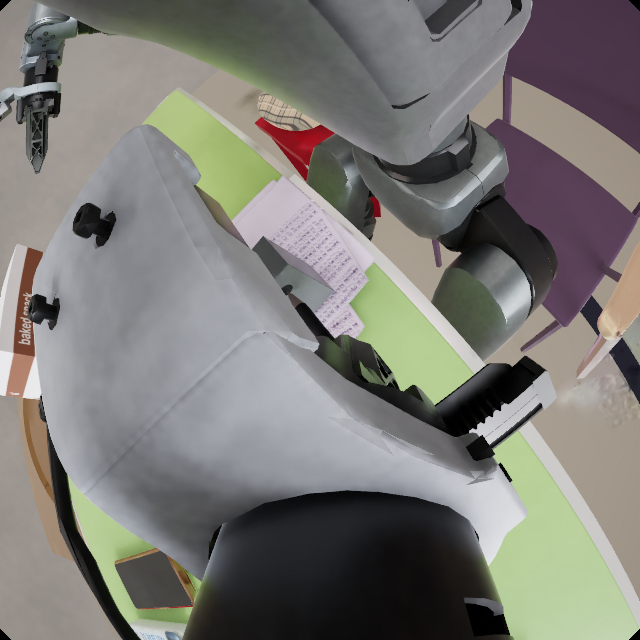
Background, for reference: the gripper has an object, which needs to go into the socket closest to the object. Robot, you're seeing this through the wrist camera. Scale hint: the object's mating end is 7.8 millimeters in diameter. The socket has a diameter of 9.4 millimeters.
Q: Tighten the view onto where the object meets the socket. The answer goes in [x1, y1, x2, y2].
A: [250, 250, 350, 350]
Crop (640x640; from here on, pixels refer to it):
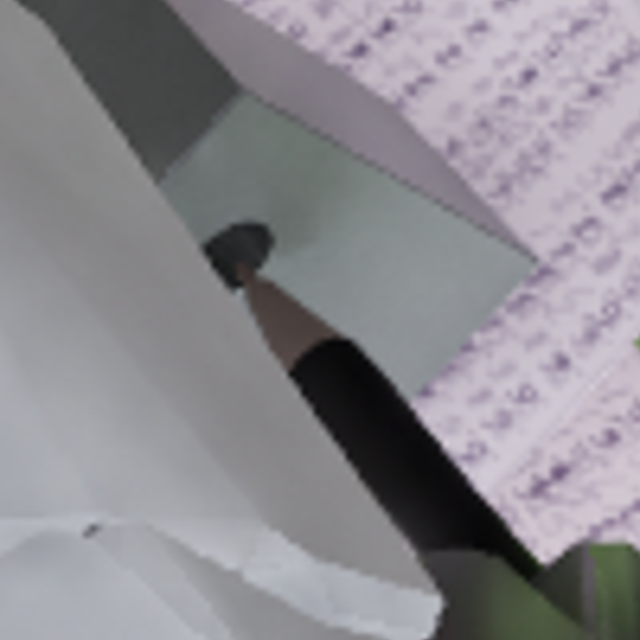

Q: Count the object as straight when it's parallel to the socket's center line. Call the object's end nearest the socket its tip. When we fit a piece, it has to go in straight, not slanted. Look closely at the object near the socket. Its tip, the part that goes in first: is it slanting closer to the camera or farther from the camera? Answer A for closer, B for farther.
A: B

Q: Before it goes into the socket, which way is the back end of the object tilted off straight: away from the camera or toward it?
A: The back end is tilted 6° toward the camera.

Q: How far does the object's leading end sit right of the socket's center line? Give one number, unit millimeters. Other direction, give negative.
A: +0.3

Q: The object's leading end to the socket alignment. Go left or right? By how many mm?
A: left, 0.3 mm

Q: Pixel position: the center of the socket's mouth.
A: (230, 260)

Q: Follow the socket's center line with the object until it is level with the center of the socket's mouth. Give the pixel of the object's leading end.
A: (234, 260)

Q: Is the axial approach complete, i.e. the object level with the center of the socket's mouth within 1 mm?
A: yes

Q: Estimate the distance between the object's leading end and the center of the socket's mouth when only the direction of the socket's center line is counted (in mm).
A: 0.7 mm

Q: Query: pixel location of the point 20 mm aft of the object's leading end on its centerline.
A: (346, 399)

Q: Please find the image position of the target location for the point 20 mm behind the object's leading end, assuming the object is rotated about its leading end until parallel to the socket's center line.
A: (354, 408)

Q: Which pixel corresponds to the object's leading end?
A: (238, 265)
